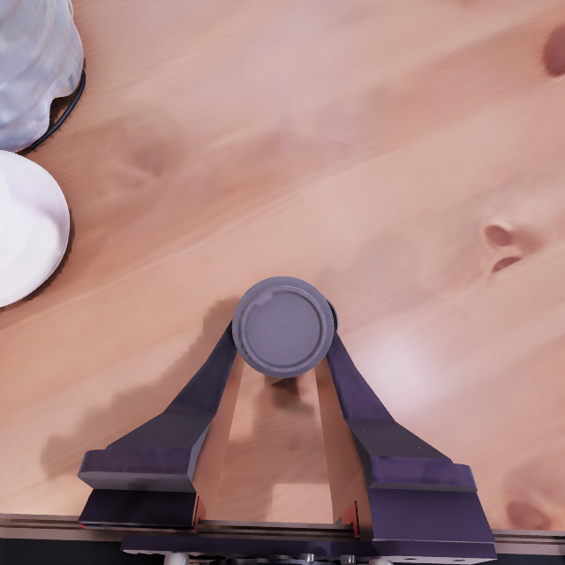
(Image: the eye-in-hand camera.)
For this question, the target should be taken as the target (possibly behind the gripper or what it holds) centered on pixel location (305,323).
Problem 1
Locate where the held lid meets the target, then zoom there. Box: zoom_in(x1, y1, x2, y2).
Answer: zoom_in(240, 240, 410, 410)
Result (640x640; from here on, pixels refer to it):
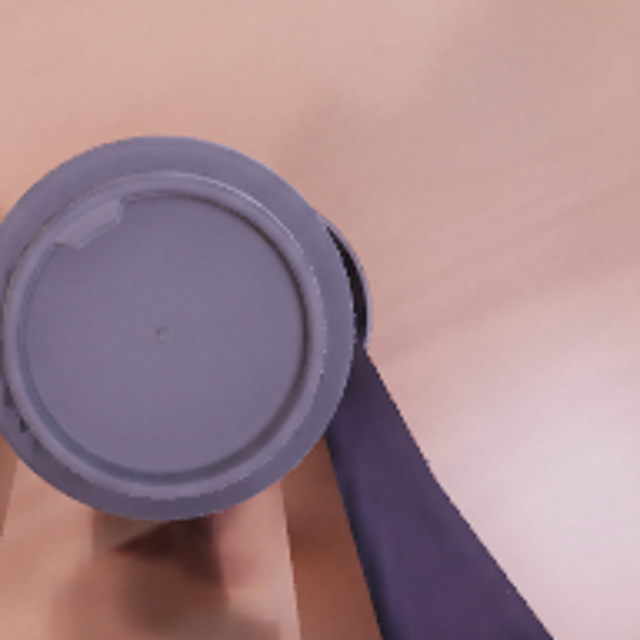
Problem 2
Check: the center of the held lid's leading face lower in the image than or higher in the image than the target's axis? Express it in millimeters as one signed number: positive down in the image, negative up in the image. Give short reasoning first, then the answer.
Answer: Leading end at (161, 325), target at (246, 313)
Gap along the axis ≈ 35.2 mm
Pushed straight on, it lands at (160, 349)
Its miss has a component of 35.9 px down in the image
Scale that way ≈ 8.32 px/mm
Offset = 35.9 / 8.32 = 4.3 mm
Final answer: 4.3
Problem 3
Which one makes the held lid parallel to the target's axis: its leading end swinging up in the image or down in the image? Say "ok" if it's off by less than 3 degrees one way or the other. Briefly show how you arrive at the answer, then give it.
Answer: Leading end at (161, 325)
10 mm back along its center line: (165, 342)
If it were straight, that would be at (162, 316)
The difference has a component of 25.7 px down in the image
At about 11.31 px/mm, that's 25.7 / 11.31 = 2.3 mm
Its back end leans asin(2.3 / 10) = 13° that way, so its leading end points up in the image
Final answer: down
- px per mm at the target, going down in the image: 8.3
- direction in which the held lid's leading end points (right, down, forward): [-0.03, -0.03, 1.00]
